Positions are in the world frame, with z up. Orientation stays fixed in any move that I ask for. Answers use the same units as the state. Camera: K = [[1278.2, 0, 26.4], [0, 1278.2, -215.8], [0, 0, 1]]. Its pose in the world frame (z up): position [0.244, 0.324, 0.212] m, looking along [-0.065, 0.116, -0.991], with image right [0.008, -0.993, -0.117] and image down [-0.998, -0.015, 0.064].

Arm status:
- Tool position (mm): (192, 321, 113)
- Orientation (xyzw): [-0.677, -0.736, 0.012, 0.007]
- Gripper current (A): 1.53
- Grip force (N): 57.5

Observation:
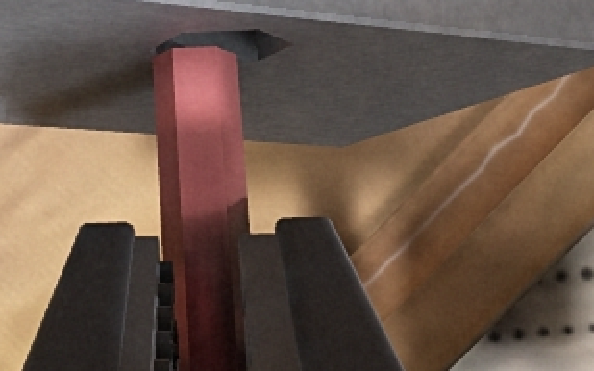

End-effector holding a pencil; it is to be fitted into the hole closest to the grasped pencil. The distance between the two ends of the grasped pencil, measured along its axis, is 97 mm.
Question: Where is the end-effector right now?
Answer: (192, 321, 113)

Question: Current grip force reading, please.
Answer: 57.5 N

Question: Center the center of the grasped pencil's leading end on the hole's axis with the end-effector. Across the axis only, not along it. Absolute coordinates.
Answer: (193, 319, 115)
